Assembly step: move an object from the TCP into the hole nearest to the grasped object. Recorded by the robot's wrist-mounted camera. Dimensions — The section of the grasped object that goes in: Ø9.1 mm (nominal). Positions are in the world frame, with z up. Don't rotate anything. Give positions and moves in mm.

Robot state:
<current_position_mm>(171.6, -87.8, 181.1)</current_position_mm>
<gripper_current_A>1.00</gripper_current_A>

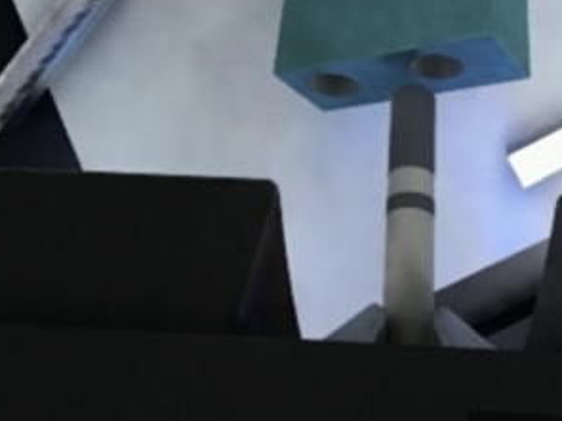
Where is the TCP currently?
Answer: (171.6, -87.8, 181.1)
